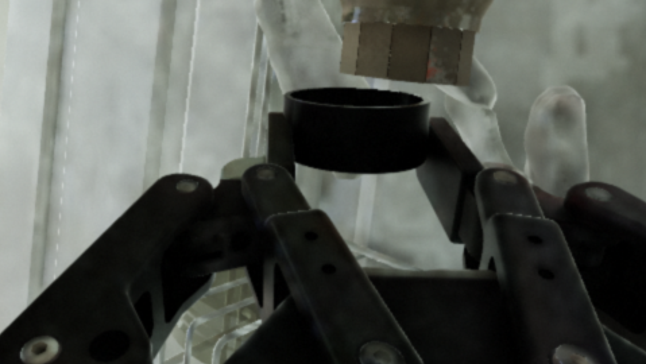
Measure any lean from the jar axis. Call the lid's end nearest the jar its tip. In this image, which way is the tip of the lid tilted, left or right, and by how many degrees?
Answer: Left, 4 degrees
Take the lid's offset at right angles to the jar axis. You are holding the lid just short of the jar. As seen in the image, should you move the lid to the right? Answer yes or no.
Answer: Yes
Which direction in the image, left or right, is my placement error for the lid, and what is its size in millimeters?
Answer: Left, 13.4 mm
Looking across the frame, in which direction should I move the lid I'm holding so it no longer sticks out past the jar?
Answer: To the right.
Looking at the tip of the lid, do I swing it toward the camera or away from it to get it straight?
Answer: Away
